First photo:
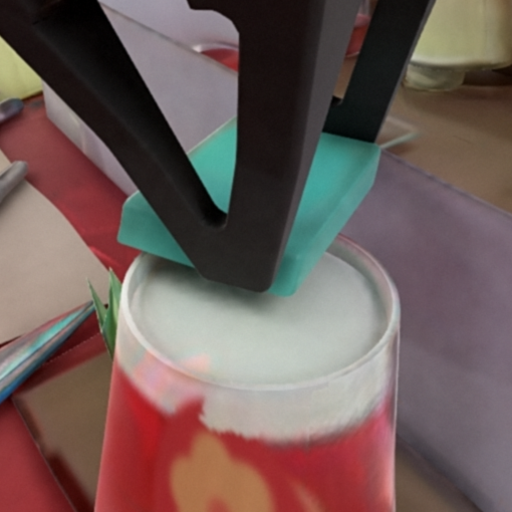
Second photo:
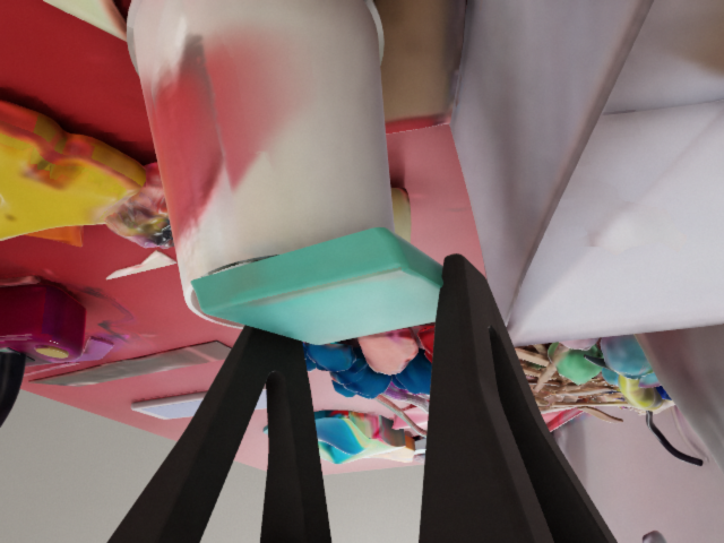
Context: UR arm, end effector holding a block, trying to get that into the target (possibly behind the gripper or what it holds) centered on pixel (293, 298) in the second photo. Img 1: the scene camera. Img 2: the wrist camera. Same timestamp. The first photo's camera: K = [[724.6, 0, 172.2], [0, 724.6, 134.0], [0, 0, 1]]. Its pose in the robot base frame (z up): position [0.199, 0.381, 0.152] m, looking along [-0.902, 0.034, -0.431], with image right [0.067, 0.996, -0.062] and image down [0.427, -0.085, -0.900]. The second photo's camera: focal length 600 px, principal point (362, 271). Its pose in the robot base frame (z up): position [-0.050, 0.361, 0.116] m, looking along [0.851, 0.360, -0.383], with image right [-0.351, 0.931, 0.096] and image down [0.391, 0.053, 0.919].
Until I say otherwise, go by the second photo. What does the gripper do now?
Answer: Shift the block 9 mm left and 20 mm to the far side. Then slide it straight in.
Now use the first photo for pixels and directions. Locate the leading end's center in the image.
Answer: (250, 211)
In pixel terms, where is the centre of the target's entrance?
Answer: (254, 288)
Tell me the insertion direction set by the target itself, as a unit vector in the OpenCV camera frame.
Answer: [0.06, 0.90, 0.43]
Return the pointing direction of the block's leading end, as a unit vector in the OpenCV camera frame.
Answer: [0.09, 0.89, 0.46]
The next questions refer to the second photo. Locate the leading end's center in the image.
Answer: (333, 279)
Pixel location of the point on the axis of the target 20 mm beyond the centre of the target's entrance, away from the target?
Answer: (297, 377)
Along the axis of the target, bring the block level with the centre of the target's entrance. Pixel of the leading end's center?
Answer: (331, 263)
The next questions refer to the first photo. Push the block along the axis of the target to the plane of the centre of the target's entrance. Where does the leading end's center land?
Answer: (251, 225)
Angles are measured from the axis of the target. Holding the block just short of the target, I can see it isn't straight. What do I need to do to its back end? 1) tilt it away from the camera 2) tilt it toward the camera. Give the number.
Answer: 1
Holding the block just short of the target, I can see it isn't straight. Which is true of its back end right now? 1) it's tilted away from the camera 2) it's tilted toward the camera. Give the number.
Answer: 2
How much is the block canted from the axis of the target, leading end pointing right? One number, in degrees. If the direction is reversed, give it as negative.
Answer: 1
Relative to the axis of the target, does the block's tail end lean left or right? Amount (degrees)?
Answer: 1 degree left
